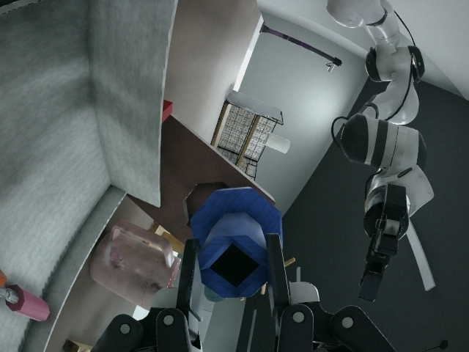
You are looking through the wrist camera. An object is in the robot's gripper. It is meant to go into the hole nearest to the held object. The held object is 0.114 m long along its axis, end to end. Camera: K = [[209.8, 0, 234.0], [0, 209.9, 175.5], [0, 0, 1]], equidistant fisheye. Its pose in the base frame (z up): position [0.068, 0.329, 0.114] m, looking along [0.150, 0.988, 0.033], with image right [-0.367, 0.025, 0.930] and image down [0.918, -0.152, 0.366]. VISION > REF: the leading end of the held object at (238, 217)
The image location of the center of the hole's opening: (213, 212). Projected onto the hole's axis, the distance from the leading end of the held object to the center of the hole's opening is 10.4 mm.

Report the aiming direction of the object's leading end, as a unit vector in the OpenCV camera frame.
[0.04, -0.03, 1.00]
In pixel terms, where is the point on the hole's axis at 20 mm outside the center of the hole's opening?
(210, 218)
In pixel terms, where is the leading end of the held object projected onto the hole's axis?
(211, 215)
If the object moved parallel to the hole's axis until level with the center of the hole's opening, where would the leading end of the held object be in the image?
(238, 213)
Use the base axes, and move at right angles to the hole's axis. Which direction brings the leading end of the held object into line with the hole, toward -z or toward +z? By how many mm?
25 mm -z
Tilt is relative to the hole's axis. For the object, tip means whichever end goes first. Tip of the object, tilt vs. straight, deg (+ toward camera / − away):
-7°
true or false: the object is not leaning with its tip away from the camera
false
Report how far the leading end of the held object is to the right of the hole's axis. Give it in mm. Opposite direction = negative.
26
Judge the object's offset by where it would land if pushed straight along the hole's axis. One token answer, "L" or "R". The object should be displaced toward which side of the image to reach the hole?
L
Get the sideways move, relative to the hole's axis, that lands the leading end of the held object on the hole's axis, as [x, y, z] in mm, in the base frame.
[8.3, 0.0, -25.2]
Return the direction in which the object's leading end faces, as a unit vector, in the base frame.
[0.11, 0.99, 0.06]
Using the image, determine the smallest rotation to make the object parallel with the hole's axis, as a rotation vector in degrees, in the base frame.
[-3, 0, 6]
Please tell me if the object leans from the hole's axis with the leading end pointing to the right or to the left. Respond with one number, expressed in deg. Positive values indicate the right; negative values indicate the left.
2
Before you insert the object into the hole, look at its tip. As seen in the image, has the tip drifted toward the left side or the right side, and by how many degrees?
The right side, 2 degrees
